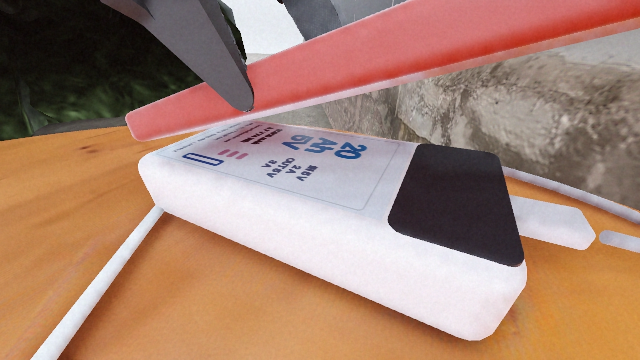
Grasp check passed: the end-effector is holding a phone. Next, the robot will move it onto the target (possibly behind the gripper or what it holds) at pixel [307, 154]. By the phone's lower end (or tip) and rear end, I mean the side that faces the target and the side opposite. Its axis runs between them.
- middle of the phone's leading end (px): (362, 91)
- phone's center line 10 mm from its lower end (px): (357, 60)
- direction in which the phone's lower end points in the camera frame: [0.21, 0.94, 0.29]
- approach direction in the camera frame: [0.04, 0.85, 0.52]
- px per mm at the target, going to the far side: 1.0
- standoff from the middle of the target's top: 26.5 mm
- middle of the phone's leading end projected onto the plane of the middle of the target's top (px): (359, 160)
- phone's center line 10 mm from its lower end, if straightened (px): (364, 59)
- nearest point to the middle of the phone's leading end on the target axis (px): (303, 89)
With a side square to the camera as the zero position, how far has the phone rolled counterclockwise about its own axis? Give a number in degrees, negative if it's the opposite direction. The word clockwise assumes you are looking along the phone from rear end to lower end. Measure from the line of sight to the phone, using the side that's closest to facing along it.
-18
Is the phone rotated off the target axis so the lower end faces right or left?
right
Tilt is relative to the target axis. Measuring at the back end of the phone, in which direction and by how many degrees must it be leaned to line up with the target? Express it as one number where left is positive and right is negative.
-11°
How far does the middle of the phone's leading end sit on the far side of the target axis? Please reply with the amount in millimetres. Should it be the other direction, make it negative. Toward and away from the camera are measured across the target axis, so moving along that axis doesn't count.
-6.1
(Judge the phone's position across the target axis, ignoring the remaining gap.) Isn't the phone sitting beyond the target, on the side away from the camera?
No
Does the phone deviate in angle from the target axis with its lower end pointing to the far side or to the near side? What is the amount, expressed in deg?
14 degrees to the near side
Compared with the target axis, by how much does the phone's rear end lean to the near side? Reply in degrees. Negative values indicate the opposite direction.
-14
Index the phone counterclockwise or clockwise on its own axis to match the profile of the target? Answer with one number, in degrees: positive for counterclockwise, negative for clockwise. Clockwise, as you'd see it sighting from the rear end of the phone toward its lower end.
-1
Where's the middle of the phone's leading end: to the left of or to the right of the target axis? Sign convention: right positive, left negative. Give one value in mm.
+21.3
